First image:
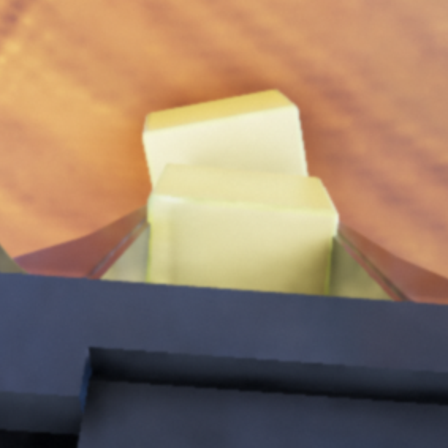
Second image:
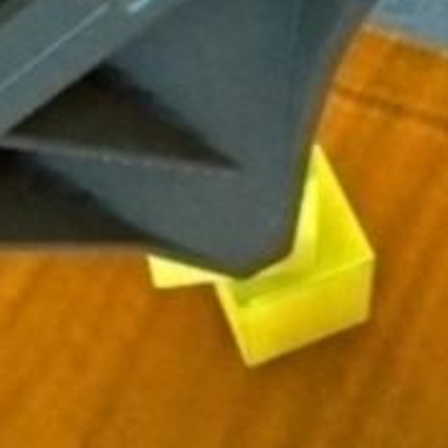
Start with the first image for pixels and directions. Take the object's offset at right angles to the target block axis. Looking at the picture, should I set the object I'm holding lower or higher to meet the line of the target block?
higher
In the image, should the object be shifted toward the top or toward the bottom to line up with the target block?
Toward the top
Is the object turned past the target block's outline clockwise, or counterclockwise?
clockwise
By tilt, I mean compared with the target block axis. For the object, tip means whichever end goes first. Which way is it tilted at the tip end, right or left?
right
